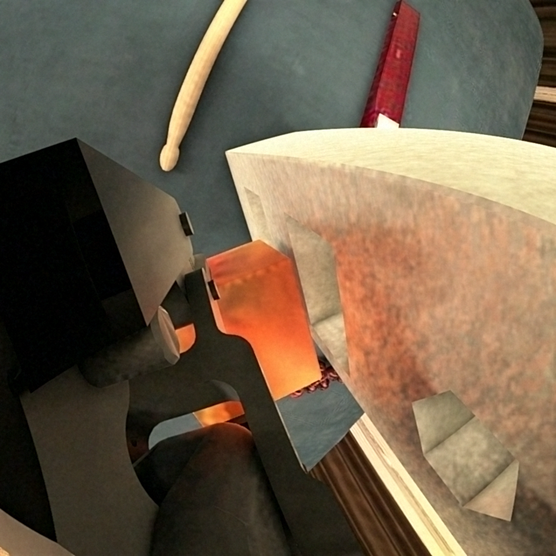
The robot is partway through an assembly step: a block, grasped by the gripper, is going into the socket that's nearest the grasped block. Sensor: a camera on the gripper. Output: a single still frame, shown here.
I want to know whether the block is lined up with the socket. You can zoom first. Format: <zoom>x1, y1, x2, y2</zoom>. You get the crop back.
<zoom>150, 210, 440, 500</zoom>
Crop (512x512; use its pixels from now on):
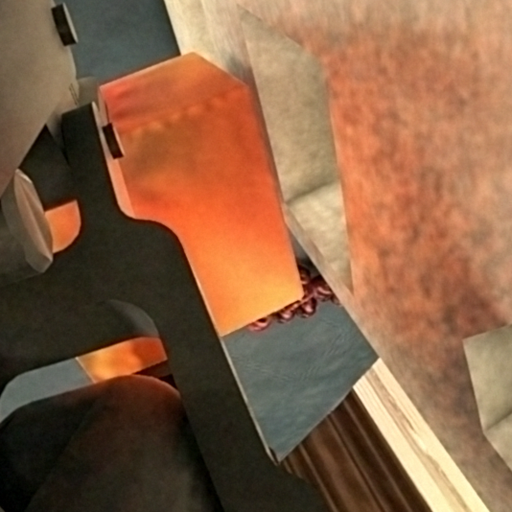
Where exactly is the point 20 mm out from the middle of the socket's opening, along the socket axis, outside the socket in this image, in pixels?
[214, 188]
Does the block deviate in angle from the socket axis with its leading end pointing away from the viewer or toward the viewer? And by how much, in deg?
4.5° away
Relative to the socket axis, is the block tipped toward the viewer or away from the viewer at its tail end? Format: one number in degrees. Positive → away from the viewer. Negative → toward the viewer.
-4.5
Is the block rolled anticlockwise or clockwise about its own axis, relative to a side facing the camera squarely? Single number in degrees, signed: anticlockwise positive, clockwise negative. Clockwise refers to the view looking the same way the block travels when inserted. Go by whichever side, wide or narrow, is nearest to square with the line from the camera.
-31.2
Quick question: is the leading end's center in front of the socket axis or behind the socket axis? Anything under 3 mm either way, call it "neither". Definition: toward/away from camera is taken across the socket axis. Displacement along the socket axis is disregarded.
Behind
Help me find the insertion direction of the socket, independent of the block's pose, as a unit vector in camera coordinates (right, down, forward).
[0.92, -0.36, 0.16]
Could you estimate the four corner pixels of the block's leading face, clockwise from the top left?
[194, 49], [253, 82], [308, 296], [249, 227]
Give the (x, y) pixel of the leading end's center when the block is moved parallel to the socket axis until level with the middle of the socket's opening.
[283, 158]
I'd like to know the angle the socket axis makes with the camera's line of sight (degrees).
74.7
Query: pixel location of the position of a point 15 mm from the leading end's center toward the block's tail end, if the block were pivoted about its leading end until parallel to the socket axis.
[194, 195]
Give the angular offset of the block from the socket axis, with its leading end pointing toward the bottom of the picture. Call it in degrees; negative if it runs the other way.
-1.6
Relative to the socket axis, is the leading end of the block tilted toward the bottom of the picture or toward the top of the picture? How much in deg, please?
1.6° up
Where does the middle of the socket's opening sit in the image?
[298, 152]
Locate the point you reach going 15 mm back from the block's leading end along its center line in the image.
[195, 197]
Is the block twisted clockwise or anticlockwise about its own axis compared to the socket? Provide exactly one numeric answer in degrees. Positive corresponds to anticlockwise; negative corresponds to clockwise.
6.7
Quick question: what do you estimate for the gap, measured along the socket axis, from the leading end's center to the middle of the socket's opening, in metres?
0.0088
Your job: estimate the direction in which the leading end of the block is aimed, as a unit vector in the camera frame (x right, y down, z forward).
[0.90, -0.38, 0.24]
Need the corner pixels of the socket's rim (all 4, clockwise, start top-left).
[235, 2], [321, 60], [354, 298], [284, 202]
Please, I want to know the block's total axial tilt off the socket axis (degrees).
4.8
